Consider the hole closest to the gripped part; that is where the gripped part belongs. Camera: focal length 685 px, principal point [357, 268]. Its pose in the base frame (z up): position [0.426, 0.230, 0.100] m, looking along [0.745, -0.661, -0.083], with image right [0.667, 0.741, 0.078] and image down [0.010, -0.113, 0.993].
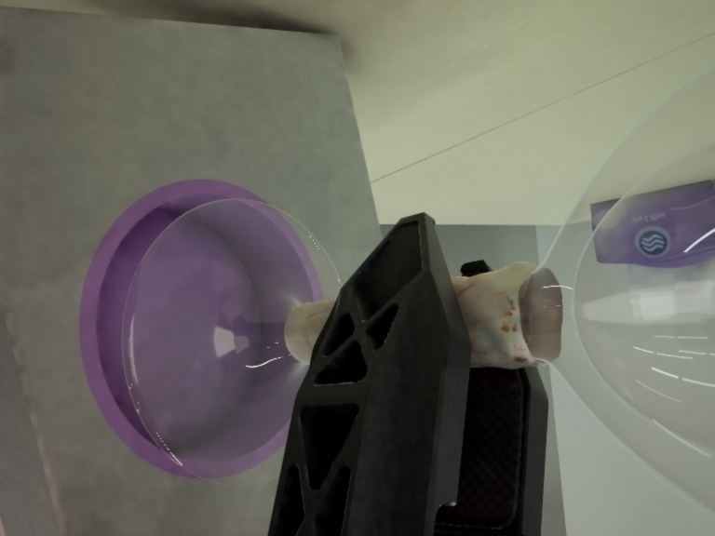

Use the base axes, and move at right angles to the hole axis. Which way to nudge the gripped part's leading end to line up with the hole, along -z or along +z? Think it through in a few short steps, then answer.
Move toward the bottom of the picture ≈ -4.1 mm, along [0.01, 0.00, 1.00]
Move to the far side ≈ 7.4 mm, along [1.00, 0.00, -0.01]
z: -4.1 × 1.0 + 7.4 × -0.01 = -4.2 mm
Answer: -z
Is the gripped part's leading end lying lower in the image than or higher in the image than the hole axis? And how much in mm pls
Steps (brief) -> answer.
Leading end at [250, 338], hole at [222, 325]
Gap along the axis ≈ 20.7 mm
Pushed straight in, it lands at [200, 342]
Its miss has a component of 15.2 px toward the bottom of the picture
Scale that way ≈ 3.74 px/mm
Offset = 15.2 / 3.74 = 4.1 mm
Answer: 4.1 mm lower
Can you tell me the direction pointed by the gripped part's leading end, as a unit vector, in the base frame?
[0.01, -1.00, 0.01]
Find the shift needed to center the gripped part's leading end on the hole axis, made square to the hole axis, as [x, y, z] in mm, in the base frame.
[7.3, 0.0, -4.1]
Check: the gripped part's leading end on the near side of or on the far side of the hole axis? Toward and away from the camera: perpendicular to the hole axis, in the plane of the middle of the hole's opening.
near side
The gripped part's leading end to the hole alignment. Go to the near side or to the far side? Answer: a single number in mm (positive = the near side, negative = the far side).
-7.4
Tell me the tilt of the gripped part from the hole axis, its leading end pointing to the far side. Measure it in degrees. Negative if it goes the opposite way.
0
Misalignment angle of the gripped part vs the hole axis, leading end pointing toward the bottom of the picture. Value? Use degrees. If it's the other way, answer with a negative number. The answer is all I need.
0
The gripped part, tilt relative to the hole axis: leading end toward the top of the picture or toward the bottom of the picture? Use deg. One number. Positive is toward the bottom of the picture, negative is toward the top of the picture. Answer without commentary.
0
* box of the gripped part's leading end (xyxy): [120, 200, 347, 485]
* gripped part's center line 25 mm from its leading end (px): [323, 332]
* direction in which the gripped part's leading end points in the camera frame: [-0.74, 0.12, 0.67]
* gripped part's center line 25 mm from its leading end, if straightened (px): [323, 333]
